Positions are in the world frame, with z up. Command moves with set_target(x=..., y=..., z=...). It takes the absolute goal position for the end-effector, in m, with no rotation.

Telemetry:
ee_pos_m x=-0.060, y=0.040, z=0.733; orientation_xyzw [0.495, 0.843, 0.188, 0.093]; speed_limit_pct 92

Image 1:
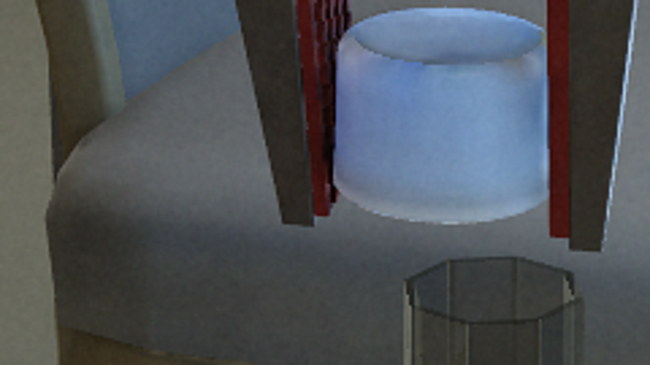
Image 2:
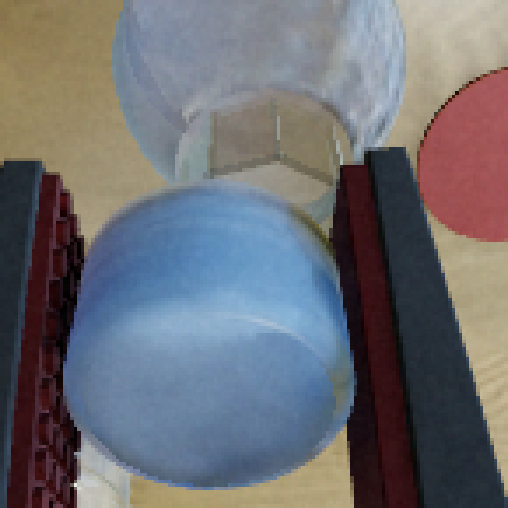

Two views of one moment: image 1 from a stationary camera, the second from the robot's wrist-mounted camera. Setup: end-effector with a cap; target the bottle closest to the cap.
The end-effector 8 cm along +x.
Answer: set_target(x=0.020, y=0.040, z=0.733)
